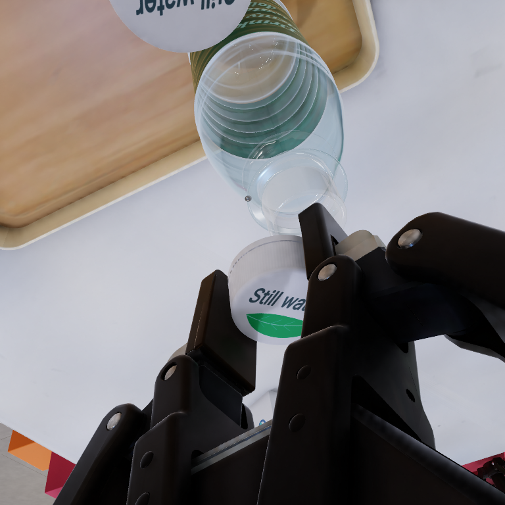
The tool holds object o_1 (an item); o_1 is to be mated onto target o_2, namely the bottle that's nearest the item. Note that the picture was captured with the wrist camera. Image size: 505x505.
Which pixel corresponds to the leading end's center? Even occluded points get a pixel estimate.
(279, 275)
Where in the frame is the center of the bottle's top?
(308, 224)
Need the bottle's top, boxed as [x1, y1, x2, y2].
[268, 190, 347, 254]
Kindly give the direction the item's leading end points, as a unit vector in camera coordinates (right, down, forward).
[-0.07, -0.62, 0.78]
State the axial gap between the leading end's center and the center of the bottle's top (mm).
9.6 mm
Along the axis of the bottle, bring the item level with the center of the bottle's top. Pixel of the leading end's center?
(274, 255)
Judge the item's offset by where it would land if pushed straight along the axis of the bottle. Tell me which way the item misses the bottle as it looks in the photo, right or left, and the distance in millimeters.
Left, 13.4 millimeters
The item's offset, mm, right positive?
-13.4 mm
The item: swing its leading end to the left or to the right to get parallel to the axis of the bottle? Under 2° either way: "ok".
Left
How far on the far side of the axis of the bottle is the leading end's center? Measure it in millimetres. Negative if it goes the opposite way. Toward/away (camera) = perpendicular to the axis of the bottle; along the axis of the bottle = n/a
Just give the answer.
8.6
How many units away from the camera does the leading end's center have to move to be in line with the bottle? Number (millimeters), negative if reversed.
-8.6
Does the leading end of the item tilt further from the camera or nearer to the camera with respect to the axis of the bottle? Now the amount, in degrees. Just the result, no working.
Further, 5°
